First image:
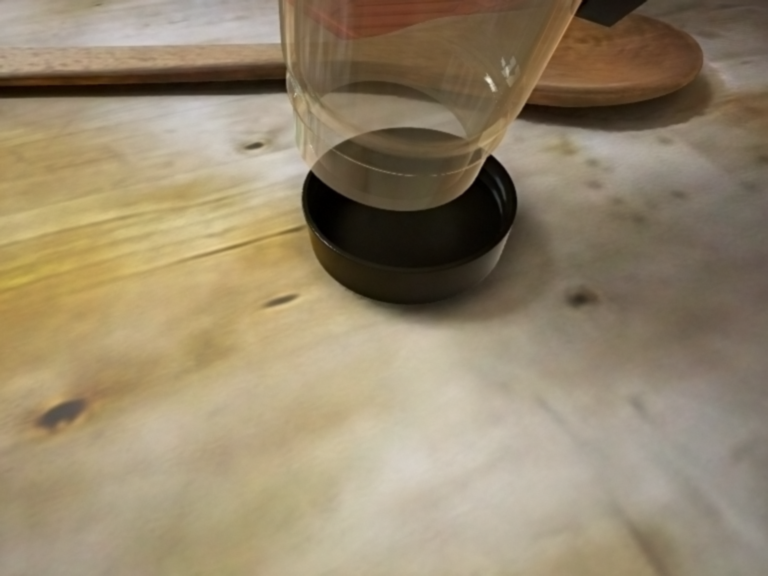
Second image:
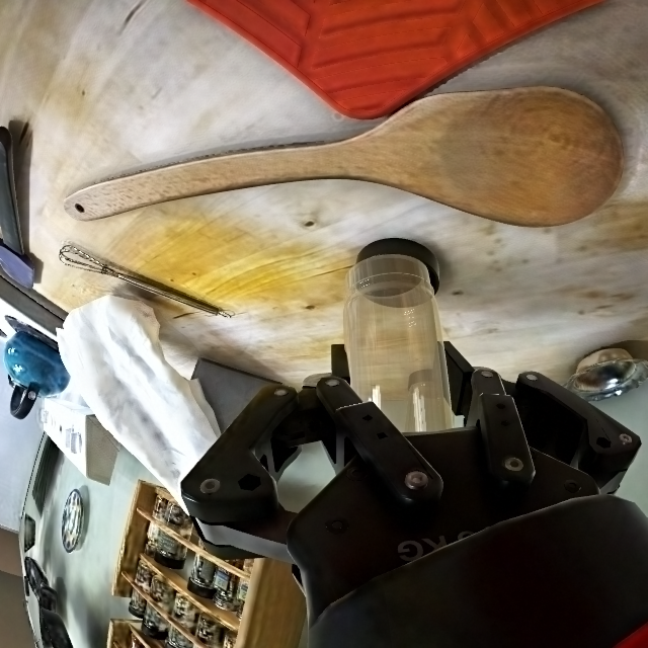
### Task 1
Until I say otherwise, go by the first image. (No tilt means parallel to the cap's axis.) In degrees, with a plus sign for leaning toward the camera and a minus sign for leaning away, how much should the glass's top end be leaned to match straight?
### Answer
-7°
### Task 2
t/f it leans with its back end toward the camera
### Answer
true
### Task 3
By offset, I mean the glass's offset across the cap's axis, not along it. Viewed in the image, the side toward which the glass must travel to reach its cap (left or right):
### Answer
Right
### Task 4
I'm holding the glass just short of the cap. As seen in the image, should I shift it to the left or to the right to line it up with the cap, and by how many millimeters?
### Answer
To the right, 4.5 mm
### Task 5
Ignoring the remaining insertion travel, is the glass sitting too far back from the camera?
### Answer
Yes.
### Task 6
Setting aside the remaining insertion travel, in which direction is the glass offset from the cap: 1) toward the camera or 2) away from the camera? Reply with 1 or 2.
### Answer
2
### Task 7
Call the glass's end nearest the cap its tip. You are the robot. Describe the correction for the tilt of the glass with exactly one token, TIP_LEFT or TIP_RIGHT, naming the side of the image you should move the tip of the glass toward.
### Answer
TIP_RIGHT
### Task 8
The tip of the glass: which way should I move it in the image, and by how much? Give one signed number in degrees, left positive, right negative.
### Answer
-10°
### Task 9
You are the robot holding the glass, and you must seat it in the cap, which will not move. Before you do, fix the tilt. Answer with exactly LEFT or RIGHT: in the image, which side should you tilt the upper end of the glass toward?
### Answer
LEFT
